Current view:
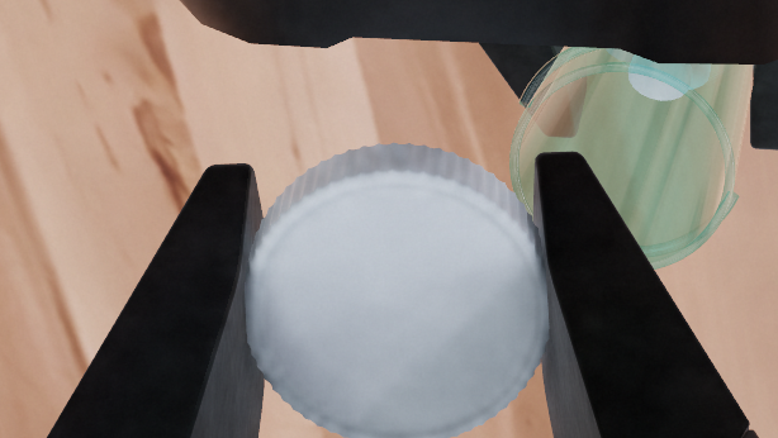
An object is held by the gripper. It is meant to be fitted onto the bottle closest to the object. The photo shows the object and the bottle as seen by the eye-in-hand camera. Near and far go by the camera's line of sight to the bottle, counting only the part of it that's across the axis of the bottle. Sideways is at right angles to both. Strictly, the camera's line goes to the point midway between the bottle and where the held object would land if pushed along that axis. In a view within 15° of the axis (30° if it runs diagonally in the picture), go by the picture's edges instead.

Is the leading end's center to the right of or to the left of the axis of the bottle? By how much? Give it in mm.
left, 14 mm
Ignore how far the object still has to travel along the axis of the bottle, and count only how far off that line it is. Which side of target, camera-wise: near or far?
Far.
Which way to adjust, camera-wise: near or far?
Near.
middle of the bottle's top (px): (619, 171)
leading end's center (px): (398, 280)
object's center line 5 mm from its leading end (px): (396, 307)
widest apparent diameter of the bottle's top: 229 px
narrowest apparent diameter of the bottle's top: 208 px
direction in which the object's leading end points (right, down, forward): [0.04, -0.40, 0.92]
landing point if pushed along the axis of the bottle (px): (467, 168)
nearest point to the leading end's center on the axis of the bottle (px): (576, 288)
